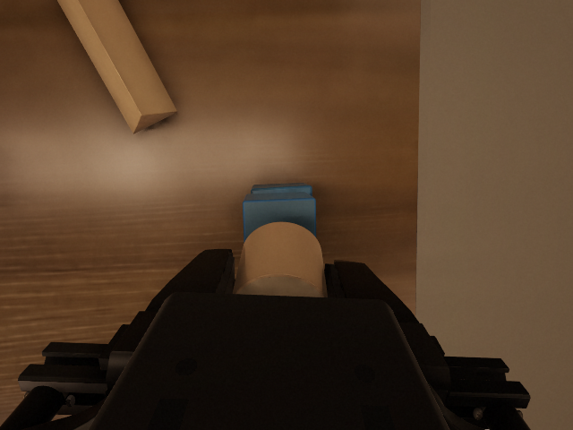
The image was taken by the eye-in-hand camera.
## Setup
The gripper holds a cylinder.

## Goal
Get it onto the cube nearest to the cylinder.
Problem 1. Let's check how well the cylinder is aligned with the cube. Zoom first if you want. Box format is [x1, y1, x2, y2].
[200, 170, 370, 340]
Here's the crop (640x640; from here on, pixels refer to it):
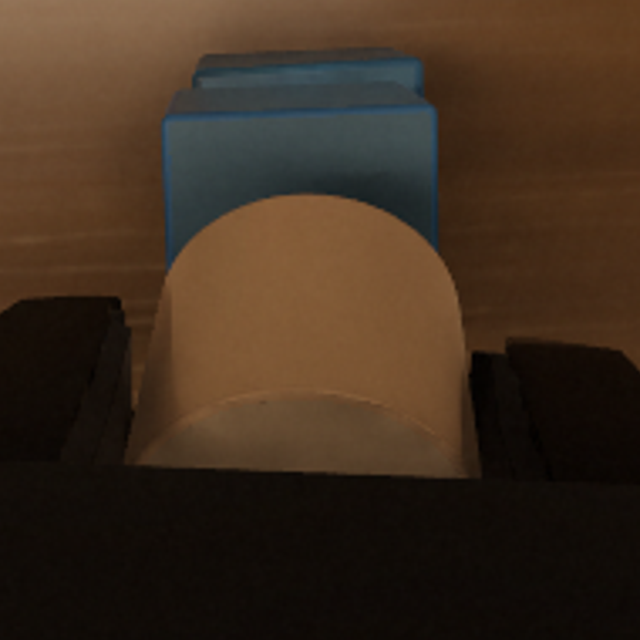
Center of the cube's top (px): [303, 242]
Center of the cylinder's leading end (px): [309, 321]
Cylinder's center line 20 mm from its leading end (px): [304, 461]
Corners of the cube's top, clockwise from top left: [156, 112], [439, 102], [443, 365], [169, 380]
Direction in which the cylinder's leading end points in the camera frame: [0.01, -0.48, 0.88]
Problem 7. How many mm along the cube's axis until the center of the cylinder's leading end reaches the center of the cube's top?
Unclear when looking along the axis: probably 2 to 15 mm. A side view would settle it.
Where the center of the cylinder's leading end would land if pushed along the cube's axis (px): [303, 298]
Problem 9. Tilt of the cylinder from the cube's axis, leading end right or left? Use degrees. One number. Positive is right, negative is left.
5
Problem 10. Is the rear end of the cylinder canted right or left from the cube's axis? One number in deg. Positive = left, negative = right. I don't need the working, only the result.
5
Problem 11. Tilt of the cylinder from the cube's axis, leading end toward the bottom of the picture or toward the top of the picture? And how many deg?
Up, 20°
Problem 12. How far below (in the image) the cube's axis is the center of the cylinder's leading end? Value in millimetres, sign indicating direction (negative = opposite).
6.0
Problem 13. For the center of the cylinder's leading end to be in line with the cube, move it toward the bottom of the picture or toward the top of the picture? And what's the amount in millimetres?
Up, 6.0 mm
